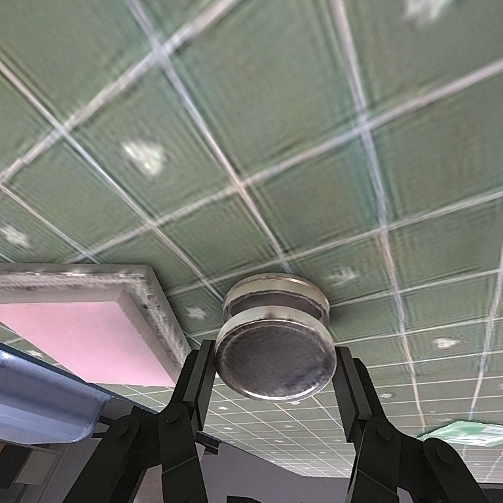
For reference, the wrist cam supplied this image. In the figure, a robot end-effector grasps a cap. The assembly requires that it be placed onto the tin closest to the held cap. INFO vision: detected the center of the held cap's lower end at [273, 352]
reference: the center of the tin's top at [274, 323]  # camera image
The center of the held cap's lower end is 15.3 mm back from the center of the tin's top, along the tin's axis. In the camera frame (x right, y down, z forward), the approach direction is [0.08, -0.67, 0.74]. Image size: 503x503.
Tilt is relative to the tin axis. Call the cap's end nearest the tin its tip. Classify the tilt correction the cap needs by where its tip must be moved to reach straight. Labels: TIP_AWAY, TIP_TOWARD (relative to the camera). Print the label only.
TIP_TOWARD

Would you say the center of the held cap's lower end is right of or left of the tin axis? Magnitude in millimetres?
Left, 0.5 mm

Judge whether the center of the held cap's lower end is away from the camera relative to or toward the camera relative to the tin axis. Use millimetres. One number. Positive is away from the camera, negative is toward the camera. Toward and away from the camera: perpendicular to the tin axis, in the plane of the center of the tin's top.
+5.4

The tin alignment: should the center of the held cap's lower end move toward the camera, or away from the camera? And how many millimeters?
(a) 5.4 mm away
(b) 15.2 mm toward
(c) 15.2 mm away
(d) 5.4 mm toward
d

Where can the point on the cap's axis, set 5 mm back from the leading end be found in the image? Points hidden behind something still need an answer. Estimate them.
[273, 359]

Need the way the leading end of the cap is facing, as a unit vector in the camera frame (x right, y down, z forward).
[0.07, -0.44, 0.90]

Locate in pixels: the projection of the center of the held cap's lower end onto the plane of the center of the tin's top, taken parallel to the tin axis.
[273, 327]
